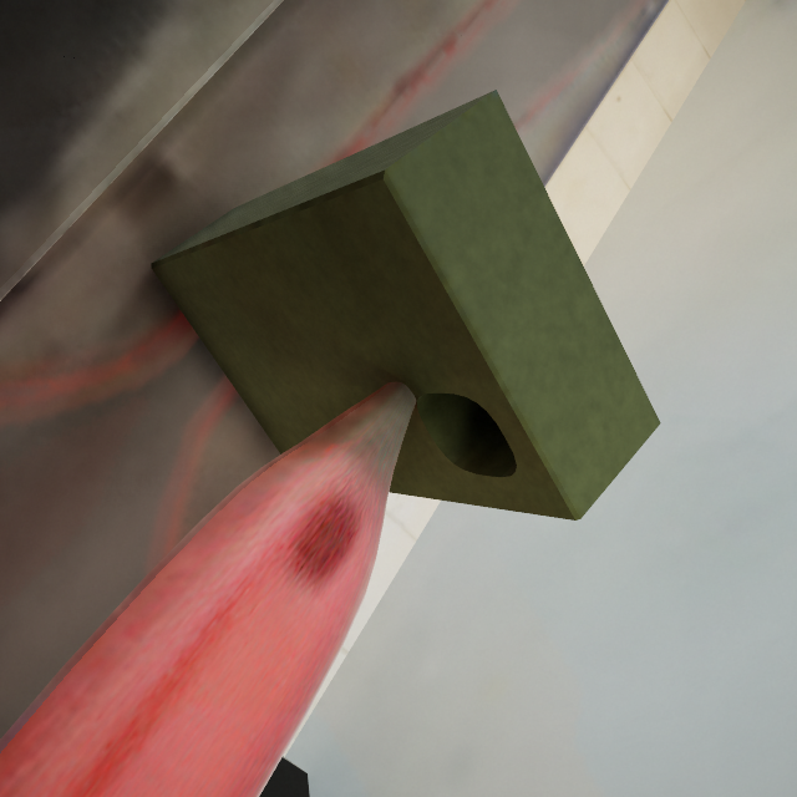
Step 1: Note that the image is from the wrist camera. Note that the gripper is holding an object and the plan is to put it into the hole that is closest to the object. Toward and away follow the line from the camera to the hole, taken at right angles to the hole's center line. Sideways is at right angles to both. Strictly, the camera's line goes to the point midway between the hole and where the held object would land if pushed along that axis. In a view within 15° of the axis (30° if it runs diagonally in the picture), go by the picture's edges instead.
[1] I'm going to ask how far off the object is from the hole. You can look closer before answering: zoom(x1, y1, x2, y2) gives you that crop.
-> zoom(140, 200, 550, 610)
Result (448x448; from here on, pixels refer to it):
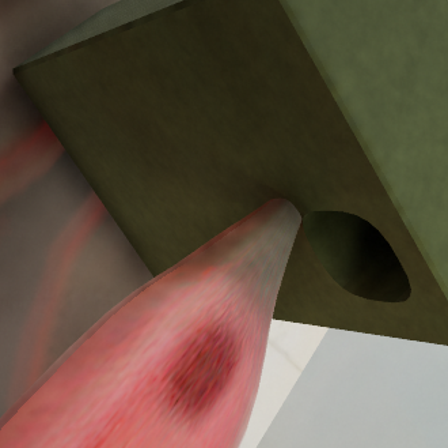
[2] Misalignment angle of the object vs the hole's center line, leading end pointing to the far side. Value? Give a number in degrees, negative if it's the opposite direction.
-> +6
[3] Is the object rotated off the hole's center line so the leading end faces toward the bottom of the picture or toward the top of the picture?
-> Up
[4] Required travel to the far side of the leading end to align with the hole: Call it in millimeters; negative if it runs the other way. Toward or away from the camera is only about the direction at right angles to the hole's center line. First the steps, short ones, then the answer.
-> Leading end at (284, 210), hole at (354, 257)
Gap along the axis ≈ 0.5 mm
Pushed straight in, it lands at (287, 208)
Its miss has a component of 15.3 px to the far side
Scale that way ≈ 4.12 px/mm
Offset = 15.3 / 4.12 = 3.7 mm
Answer: -3.7
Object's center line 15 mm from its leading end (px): (214, 301)
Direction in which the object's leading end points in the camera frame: [0.51, -0.66, 0.55]
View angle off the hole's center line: 61°
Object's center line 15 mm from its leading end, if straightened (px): (196, 292)
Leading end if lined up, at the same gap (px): (352, 259)
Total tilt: 10°
